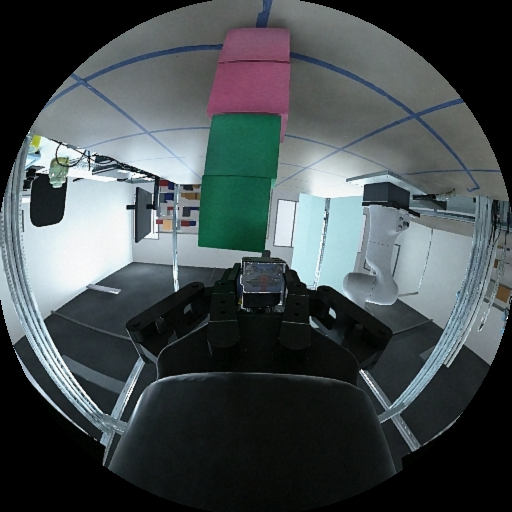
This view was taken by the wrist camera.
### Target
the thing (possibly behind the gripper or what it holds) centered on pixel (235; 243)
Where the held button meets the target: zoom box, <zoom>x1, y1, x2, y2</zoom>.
<zoom>130, 120, 360, 350</zoom>
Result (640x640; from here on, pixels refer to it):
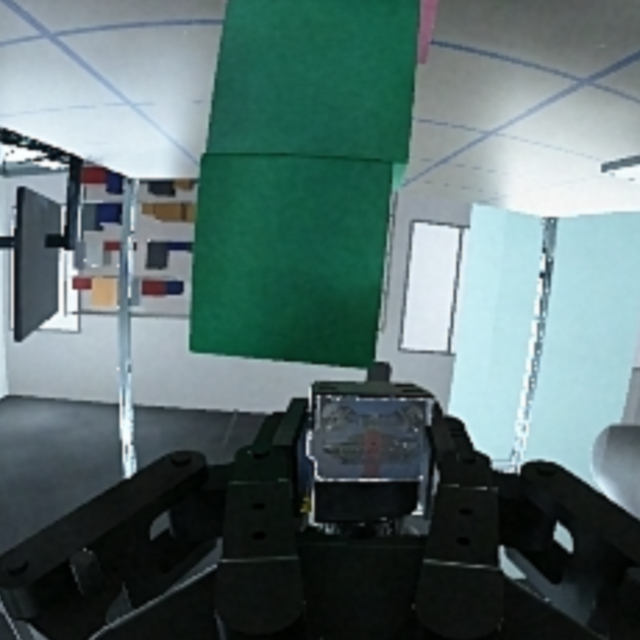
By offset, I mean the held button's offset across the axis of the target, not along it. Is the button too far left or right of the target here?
right
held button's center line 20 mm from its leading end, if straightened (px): (363, 450)
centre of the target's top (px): (294, 344)
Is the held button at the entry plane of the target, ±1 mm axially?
no
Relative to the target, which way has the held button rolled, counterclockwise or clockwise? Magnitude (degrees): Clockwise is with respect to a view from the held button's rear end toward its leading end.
8.4° clockwise
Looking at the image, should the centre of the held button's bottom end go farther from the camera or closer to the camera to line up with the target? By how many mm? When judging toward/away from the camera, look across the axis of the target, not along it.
Unclear from this view: somewhere between 4.0 mm closer and 13.0 mm farther. I'd look again from closer, or from another side.
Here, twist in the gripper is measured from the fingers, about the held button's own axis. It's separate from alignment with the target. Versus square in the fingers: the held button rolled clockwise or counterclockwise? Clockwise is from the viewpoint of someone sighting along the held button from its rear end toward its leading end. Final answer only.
clockwise
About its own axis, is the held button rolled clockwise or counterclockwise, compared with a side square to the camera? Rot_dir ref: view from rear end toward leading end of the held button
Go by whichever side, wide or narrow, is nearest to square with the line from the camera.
clockwise
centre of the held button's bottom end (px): (369, 387)
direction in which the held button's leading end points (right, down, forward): [0.04, -0.99, -0.12]
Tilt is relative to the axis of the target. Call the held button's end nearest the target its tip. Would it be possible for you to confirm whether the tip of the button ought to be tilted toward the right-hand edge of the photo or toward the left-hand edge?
It ought to be tilted toward the right-hand edge.
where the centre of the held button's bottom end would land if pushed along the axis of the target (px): (373, 351)
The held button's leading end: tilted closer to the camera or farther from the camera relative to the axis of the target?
farther
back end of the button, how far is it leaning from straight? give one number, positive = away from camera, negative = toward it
-7.0°
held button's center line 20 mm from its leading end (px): (366, 453)
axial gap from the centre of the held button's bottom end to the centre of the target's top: 10.6 mm
